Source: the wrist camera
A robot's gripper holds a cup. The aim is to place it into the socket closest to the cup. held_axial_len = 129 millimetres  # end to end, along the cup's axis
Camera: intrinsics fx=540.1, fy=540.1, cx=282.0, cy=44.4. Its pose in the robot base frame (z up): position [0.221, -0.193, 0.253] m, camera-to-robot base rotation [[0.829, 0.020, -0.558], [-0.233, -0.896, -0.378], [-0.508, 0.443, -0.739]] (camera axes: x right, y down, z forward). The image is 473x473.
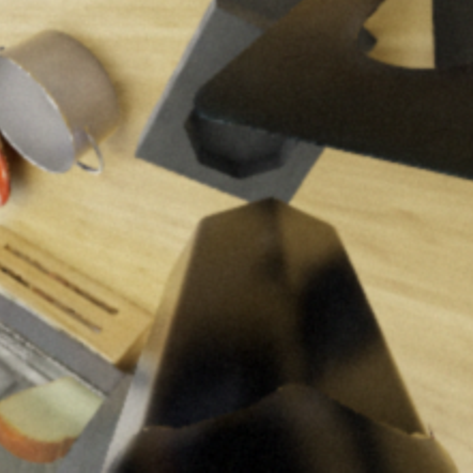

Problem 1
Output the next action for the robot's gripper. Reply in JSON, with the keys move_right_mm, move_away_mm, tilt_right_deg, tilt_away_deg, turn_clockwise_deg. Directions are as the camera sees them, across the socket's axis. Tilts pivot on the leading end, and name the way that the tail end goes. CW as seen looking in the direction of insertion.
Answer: {"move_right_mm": -1.7, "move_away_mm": 8.6, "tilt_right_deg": 1, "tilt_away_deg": 10, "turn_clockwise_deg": 0}
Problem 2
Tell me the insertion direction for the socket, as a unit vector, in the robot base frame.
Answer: [-0.61, 0.00, -0.79]
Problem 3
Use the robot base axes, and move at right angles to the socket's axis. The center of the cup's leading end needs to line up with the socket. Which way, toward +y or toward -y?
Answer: -y
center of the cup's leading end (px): [261, 280]
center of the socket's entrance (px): [245, 128]
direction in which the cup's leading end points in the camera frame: [-0.07, -0.19, 0.98]
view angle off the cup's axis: 35°
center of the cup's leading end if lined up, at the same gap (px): [257, 302]
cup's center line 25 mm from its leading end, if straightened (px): [268, 354]
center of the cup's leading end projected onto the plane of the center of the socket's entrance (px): [247, 112]
